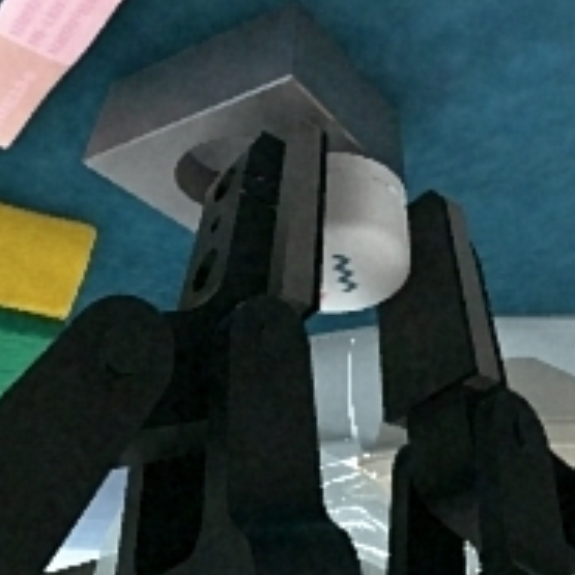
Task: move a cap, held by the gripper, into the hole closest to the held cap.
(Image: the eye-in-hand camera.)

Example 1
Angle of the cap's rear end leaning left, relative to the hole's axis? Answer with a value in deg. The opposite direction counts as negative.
2
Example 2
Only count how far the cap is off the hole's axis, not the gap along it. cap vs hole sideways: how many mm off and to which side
18.5 mm, right
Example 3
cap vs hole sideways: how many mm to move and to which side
18.5 mm, left
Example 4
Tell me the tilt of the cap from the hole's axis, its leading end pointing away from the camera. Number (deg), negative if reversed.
7
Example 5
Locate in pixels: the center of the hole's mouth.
(250, 179)
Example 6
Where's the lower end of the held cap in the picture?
(334, 201)
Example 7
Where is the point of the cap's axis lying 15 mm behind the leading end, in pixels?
(331, 266)
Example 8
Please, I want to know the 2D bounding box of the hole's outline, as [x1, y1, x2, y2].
[174, 136, 323, 216]
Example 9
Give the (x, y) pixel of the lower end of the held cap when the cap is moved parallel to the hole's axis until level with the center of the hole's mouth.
(334, 178)
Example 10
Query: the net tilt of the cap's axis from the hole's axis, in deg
7 deg
